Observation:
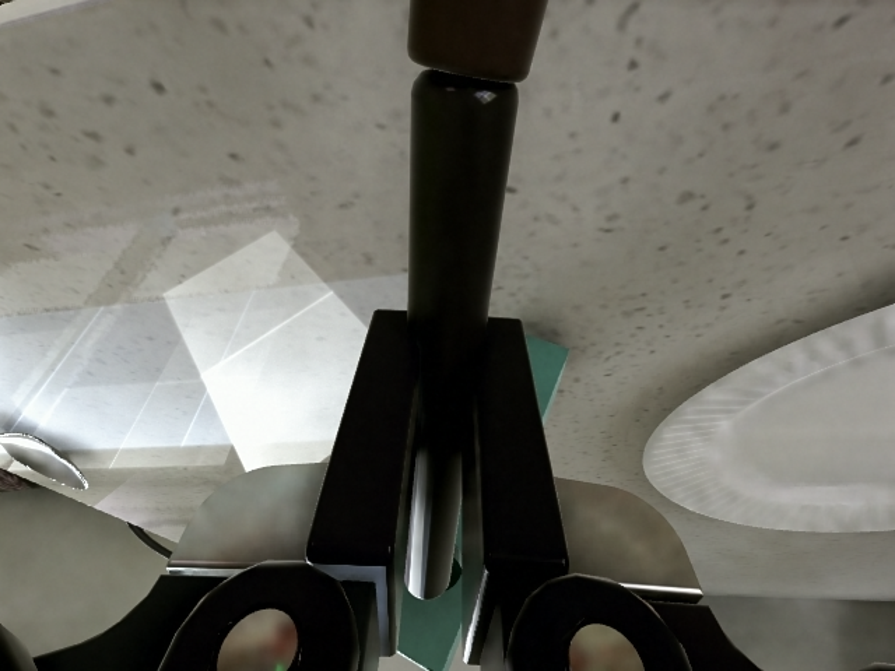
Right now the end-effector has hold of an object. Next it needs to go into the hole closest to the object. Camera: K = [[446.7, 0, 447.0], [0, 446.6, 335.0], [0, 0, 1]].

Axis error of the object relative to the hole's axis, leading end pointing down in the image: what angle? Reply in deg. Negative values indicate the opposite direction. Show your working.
Leading end at (426, 578)
50 mm back along its center line: (437, 436)
If it were straight, that would be at (406, 506)
The difference has a component of 74.1 px up in the image
At about 6.25 px/mm, that's 74.1 / 6.25 = 11.9 mm
Its tail end leans asin(11.9 / 50) = 14° that way, so its leading end points down in the image
Final answer: +14

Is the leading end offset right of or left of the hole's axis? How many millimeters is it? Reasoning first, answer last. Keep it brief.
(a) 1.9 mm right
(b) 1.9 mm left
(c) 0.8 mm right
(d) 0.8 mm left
Leading end at (426, 578), hole at (437, 563)
Gap along the axis ≈ 13.8 mm
Pushed straight in, it lands at (430, 590)
Its miss has a component of 7.2 px left
Scale that way ≈ 3.85 px/mm
Offset = 7.2 / 3.85 = 1.9 mm
Final answer: b

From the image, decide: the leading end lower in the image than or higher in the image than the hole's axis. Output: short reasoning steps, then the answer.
Leading end at (426, 578), hole at (437, 563)
Gap along the axis ≈ 13.8 mm
Pushed straight in, it lands at (430, 590)
Its miss has a component of 26.4 px down in the image
Scale that way ≈ 4.3 px/mm
Offset = 26.4 / 4.3 = 6.1 mm
Final answer: lower

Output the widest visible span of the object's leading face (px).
47 px

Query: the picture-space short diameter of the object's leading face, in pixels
44 px

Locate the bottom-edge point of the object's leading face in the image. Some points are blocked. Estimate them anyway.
(426, 603)

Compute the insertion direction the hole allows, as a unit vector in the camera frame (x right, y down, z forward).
[0.02, 0.63, 0.78]

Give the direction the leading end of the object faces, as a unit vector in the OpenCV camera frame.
[-0.06, 0.80, 0.60]
